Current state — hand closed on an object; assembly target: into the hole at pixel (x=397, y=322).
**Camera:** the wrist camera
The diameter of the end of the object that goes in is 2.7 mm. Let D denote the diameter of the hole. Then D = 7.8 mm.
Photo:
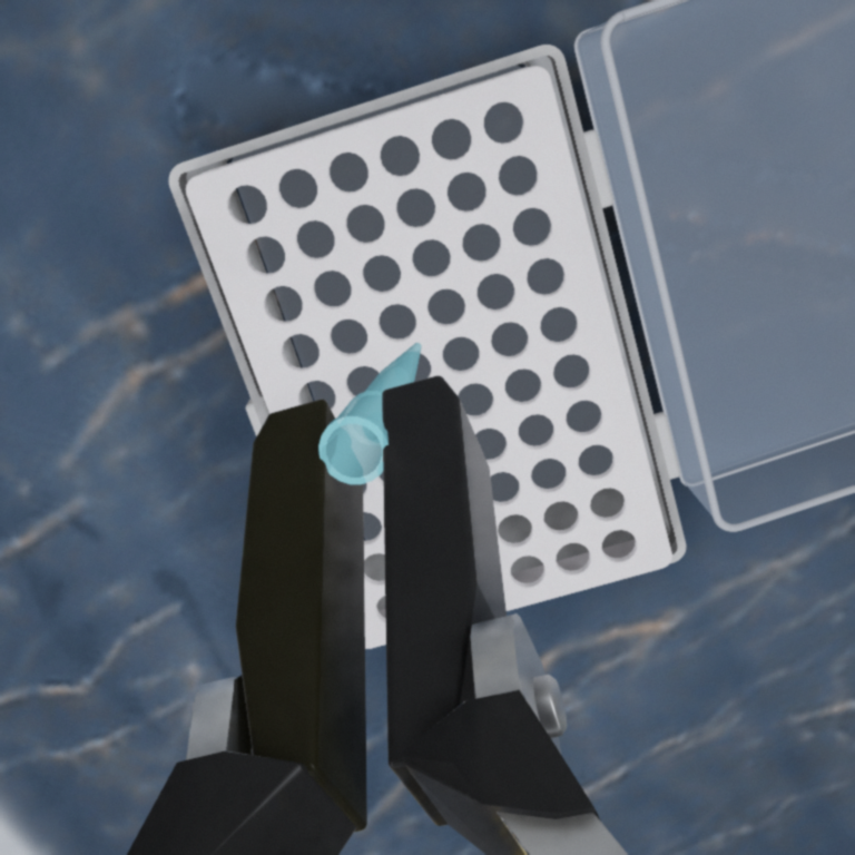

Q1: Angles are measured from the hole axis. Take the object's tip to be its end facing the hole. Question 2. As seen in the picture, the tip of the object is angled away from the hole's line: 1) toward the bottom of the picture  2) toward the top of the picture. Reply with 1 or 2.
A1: 1

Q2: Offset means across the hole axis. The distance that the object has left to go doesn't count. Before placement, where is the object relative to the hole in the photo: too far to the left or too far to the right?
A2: It's too far to the right.

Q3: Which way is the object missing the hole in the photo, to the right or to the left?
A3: It's missing it to the right.

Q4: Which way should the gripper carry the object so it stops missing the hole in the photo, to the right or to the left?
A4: It should carry it to the left.

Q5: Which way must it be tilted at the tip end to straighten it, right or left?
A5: left

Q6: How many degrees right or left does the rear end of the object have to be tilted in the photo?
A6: 7° right.

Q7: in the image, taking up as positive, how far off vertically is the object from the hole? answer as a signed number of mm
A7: -2.0 mm
